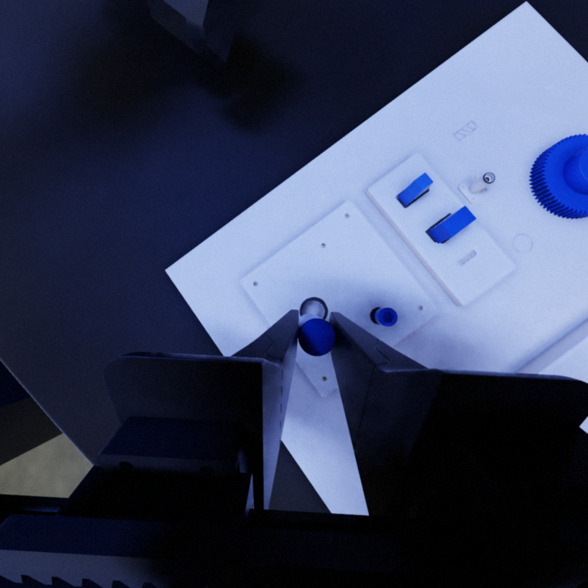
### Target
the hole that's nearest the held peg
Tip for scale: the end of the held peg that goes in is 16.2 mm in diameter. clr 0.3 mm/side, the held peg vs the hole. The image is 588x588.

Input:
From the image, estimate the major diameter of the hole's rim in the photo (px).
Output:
22 px

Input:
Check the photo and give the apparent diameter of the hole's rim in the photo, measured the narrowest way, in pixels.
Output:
22 px

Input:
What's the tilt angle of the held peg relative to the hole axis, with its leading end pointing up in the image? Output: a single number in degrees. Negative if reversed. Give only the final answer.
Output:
1

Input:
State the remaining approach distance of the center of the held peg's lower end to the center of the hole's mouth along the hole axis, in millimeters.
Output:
Unclear from nearly end-on: roughly 14 to 32 mm. A side view would settle it.

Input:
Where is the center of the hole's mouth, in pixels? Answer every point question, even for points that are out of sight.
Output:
(313, 311)

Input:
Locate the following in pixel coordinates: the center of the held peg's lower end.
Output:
(309, 325)

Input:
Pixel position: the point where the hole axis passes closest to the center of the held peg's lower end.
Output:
(315, 312)

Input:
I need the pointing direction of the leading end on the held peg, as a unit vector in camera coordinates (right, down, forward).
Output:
[0.00, 0.05, 1.00]

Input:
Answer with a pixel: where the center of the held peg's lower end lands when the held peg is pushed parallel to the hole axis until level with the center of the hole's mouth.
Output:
(308, 323)

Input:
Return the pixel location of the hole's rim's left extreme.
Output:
(302, 311)

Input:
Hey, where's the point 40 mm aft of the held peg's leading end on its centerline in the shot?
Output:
(314, 333)

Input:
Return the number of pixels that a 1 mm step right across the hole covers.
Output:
1.3

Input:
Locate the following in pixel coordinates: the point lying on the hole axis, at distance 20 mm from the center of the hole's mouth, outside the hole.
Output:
(314, 311)

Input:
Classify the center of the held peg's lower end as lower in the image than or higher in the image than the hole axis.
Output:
Lower
